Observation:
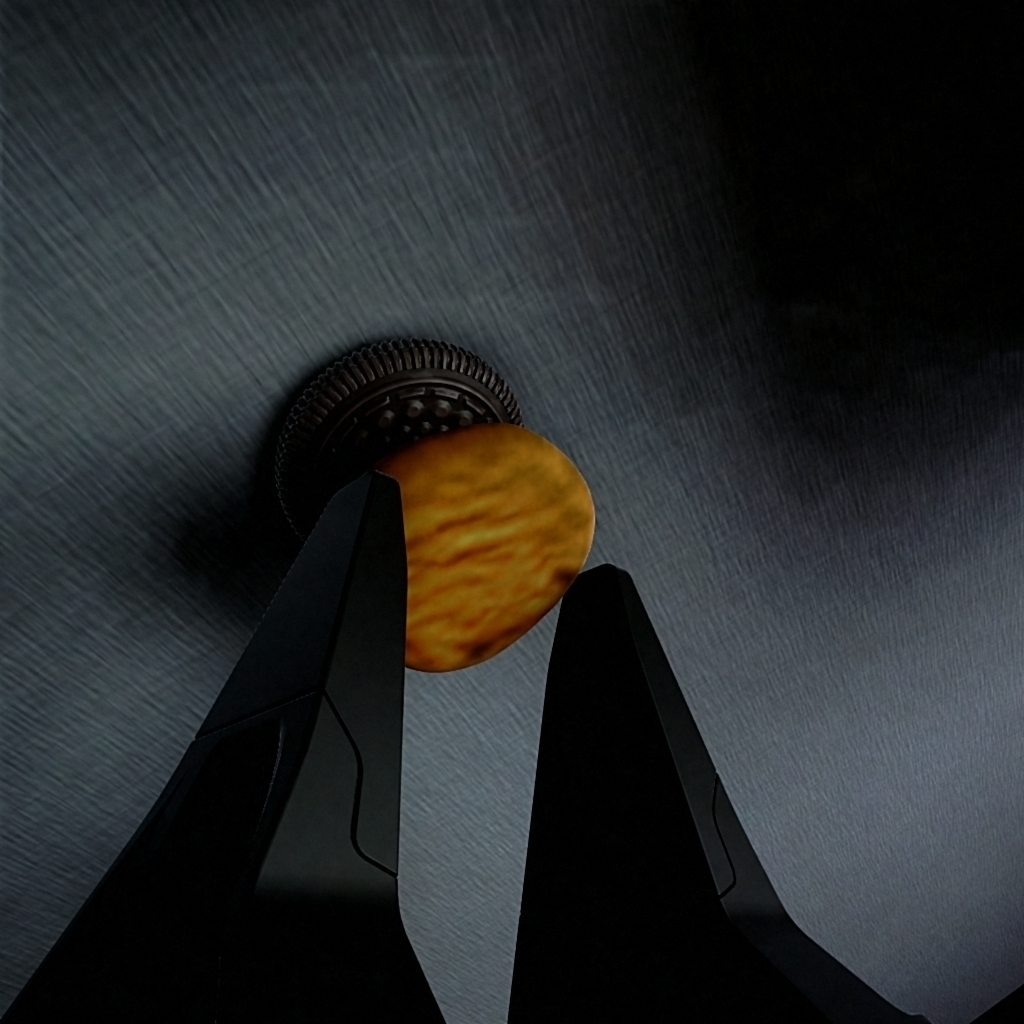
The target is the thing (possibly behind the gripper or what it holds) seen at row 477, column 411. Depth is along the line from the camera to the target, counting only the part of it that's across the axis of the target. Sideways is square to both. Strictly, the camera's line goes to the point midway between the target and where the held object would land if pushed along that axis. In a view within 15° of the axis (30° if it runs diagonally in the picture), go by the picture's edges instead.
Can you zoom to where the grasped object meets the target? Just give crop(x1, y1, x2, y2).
crop(150, 330, 600, 780)
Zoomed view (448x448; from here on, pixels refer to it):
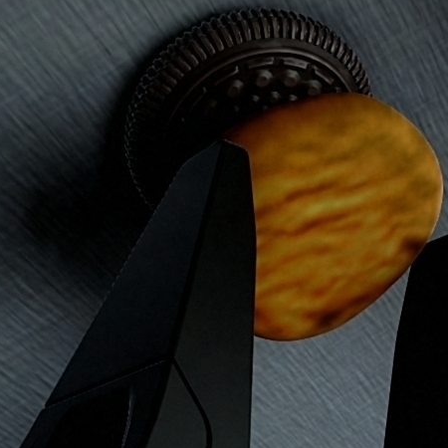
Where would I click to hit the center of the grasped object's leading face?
[304, 212]
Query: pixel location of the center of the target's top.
[259, 147]
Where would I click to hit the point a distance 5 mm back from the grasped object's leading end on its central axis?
[316, 230]
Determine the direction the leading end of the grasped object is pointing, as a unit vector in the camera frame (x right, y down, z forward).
[-0.42, -0.52, 0.75]
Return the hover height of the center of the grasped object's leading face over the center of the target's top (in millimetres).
17.1 mm
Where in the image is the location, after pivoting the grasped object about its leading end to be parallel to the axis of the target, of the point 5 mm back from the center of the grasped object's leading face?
[315, 230]
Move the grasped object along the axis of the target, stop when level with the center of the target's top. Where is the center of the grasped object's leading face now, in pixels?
[268, 156]
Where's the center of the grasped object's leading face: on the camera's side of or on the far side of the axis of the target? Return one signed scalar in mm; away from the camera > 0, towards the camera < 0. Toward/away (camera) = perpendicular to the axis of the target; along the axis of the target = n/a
2.7
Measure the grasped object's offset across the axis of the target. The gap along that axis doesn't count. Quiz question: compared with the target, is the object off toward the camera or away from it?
Away from it
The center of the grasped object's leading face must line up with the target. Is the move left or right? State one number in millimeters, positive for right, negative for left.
-0.4
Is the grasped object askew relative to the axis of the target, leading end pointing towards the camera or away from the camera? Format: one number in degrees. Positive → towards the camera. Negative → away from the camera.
-0.5
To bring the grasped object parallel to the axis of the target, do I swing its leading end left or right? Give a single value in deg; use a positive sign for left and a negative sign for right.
-1.0
